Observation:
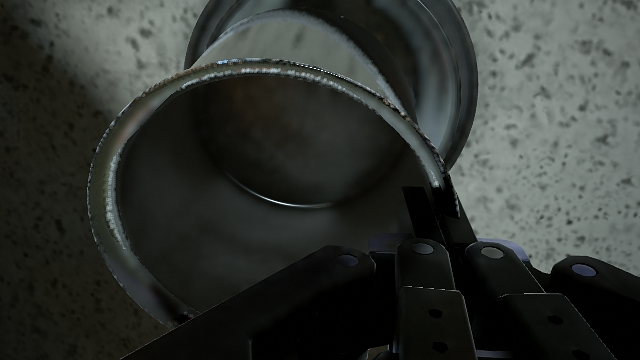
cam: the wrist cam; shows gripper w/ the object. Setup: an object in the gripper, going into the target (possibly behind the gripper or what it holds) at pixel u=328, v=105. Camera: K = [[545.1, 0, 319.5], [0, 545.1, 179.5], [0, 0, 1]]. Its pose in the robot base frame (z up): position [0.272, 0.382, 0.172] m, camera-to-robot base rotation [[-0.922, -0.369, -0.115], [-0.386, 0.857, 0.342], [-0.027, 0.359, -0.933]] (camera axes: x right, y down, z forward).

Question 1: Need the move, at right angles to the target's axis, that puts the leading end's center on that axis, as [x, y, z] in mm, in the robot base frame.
[-9.1, -6.6, 0.0]
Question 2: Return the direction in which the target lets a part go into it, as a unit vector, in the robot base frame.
[0.00, 0.00, -1.00]
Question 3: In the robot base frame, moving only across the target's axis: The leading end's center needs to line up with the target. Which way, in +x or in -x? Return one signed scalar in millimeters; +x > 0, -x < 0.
-9.1
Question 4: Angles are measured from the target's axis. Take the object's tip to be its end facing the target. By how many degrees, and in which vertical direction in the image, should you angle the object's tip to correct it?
10.4° down
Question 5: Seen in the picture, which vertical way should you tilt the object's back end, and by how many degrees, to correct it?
Up, 10.4°
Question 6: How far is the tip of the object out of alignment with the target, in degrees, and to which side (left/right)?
2.8 degrees, right
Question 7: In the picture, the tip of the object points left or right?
right
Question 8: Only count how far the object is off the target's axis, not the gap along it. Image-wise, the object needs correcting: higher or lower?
Higher
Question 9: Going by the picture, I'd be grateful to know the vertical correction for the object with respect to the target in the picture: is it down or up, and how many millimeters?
Up, 2.6 mm
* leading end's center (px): (301, 117)
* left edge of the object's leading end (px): (195, 114)
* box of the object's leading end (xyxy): [194, 8, 410, 206]
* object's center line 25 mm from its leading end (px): (294, 145)
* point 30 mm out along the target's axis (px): (327, 124)
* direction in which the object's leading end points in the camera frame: [0.08, -0.52, 0.85]
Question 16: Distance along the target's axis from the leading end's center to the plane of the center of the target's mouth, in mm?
Hard to tell from nearly end-on: roughly 0 to 21 mm. A look from the side would settle it.
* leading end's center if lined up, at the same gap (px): (328, 111)
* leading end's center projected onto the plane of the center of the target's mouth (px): (302, 111)
